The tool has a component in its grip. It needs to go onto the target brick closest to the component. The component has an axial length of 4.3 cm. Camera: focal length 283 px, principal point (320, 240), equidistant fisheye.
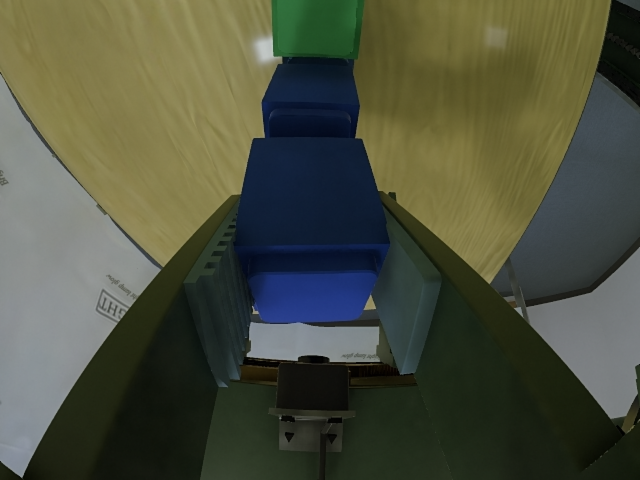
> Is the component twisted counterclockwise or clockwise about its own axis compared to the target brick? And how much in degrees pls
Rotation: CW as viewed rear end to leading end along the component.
0.6 deg clockwise

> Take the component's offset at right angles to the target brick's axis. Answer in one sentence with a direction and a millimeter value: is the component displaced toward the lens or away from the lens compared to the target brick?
It is displaced 4.0 mm away from the lens.

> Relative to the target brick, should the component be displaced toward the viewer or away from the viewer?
Toward the viewer

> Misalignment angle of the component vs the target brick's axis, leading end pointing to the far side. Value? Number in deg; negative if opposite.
2.2

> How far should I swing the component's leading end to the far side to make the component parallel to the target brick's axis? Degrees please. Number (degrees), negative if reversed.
-2.2

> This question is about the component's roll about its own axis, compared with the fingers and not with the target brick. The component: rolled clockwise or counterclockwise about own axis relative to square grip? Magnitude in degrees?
1.5 deg clockwise

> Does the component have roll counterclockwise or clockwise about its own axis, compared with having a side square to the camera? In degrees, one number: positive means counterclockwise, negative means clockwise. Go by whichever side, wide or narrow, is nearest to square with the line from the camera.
-2.9

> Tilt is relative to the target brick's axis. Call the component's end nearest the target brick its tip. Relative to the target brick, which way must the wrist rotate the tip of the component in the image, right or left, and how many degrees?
Right, 4.4 degrees

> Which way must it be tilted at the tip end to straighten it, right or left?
right
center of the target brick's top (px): (308, 149)
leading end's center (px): (306, 178)
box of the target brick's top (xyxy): [266, 114, 353, 180]
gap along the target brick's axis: 10.6 mm
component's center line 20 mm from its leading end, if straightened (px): (302, 226)
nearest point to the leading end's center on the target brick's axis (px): (307, 169)
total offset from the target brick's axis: 4.0 mm
